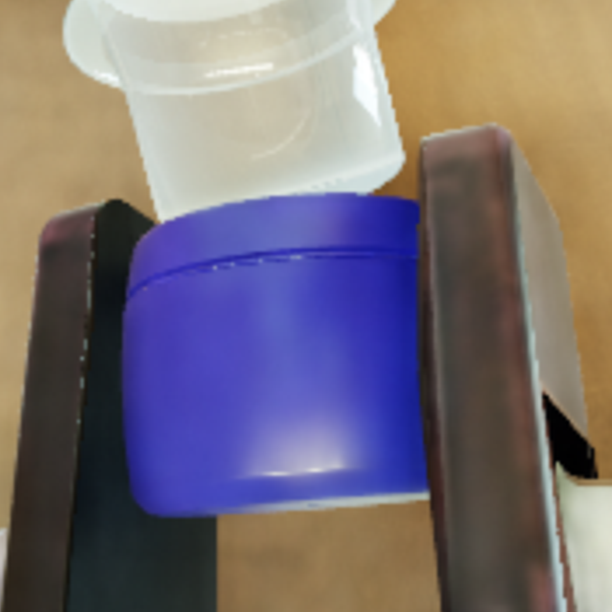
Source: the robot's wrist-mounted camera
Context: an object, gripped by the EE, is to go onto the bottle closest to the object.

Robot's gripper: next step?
Swing the object's back end 10° right, pivoting on its leading end. Move the object 1.7 mm away from the camera. Then slide it straight on.
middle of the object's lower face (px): (297, 239)
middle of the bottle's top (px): (282, 190)
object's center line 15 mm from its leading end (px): (309, 417)
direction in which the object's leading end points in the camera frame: [-0.07, -0.93, 0.37]
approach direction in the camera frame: [-0.24, -0.90, 0.38]
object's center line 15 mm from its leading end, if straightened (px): (340, 412)
